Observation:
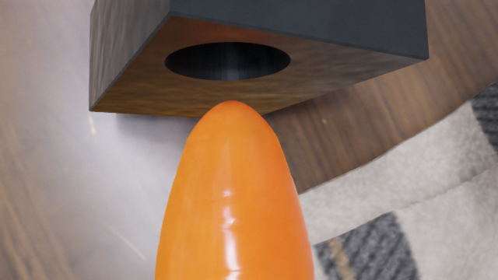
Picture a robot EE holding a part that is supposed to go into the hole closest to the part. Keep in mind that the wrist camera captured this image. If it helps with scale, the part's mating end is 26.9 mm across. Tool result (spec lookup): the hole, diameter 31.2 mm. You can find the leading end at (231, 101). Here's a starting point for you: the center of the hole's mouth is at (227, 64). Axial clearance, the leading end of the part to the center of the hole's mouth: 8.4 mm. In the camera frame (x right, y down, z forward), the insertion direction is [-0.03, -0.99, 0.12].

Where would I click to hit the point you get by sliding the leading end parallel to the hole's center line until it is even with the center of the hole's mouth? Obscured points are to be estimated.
(230, 68)
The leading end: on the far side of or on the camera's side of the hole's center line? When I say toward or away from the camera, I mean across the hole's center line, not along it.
Far side
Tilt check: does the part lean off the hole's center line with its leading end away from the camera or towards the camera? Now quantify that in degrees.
0°
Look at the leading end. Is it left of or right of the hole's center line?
Right
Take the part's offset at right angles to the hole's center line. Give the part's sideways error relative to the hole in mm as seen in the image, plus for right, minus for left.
+0.7 mm
